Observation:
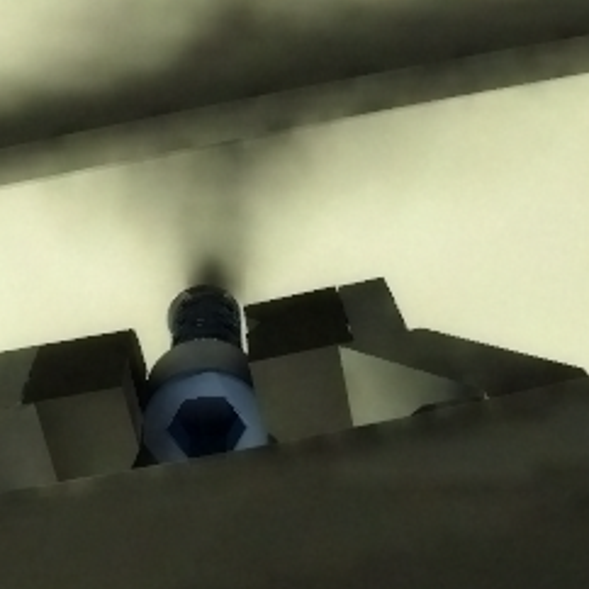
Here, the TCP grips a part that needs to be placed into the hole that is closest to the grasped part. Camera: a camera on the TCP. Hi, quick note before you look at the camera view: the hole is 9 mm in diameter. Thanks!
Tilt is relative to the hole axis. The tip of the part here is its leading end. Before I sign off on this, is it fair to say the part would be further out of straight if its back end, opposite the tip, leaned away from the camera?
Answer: No
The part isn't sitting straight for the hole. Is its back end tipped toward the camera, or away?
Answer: Toward
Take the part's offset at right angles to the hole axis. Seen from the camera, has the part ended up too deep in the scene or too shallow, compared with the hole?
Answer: Too shallow
